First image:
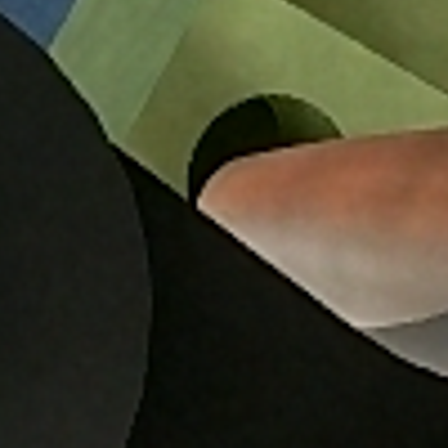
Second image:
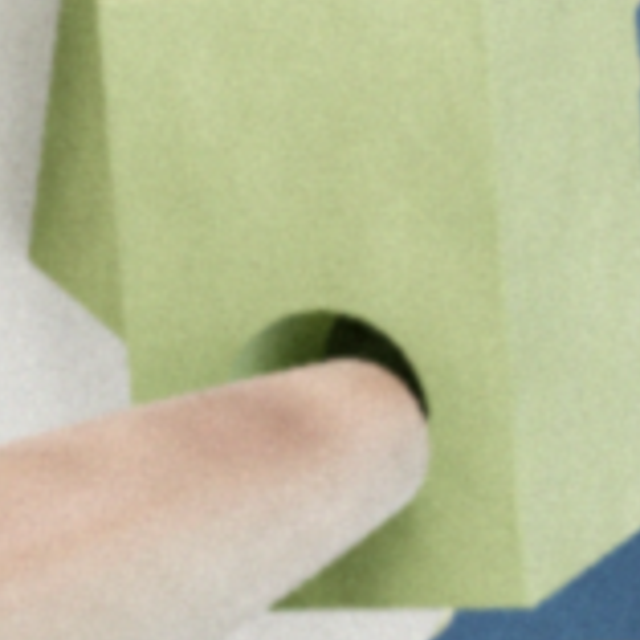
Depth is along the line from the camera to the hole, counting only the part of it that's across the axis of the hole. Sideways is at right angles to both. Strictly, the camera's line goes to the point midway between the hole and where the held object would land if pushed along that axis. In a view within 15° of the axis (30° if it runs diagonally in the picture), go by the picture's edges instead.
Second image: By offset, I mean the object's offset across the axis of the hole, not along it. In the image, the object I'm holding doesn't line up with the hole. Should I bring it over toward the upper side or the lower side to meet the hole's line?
upper
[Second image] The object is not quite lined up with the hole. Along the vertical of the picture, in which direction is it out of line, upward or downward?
Downward
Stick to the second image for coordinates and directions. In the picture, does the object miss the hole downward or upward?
It misses downward in the picture.
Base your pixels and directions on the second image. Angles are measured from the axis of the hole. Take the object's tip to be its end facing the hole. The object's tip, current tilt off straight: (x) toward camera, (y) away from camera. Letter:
x
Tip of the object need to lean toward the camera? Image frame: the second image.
No
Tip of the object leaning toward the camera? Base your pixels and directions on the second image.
Yes
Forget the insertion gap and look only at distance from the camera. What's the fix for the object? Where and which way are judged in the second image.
Move it away from the camera.
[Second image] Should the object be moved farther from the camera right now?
Yes
